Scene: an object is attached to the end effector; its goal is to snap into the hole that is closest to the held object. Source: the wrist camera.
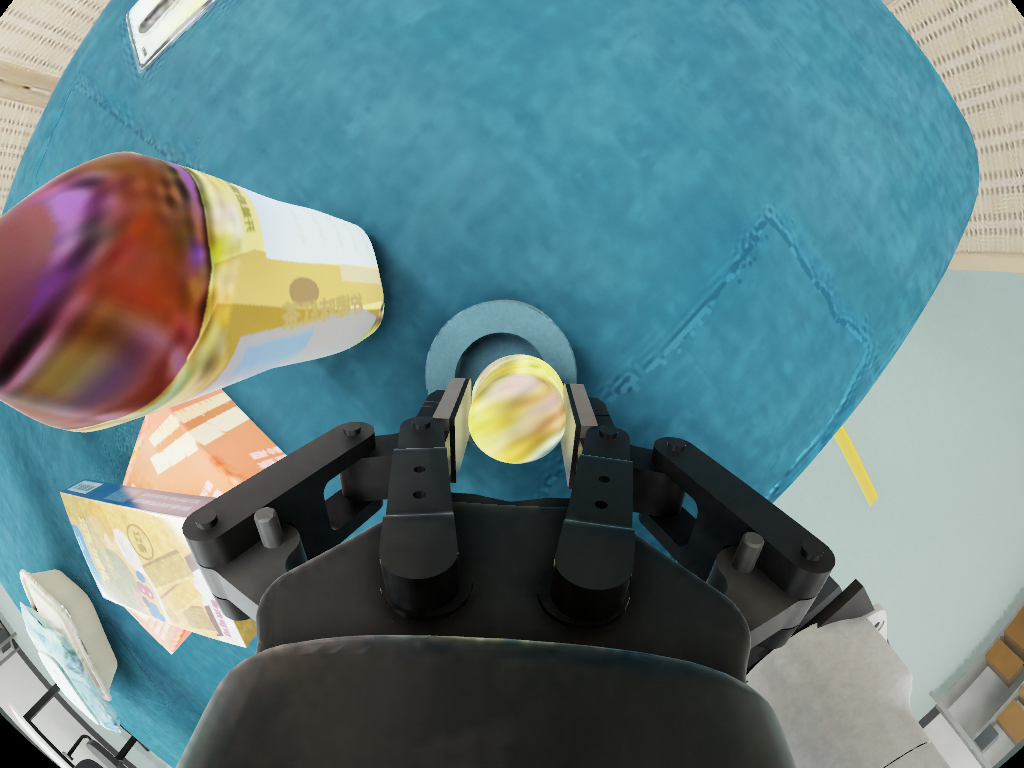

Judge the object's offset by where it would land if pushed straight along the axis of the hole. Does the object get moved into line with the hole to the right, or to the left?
left

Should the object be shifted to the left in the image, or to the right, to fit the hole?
It should be shifted to the left.

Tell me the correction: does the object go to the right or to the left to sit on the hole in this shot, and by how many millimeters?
To the left, 8.0 millimeters

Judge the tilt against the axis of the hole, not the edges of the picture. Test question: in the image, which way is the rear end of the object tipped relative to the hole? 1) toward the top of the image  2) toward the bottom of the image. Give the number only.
2

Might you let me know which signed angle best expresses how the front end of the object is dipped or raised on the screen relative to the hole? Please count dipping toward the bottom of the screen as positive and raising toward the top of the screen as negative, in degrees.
-9.0°

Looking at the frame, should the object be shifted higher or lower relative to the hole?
Higher

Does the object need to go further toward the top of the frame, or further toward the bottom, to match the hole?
Further toward the top

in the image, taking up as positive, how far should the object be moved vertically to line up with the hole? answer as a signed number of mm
+3.2 mm
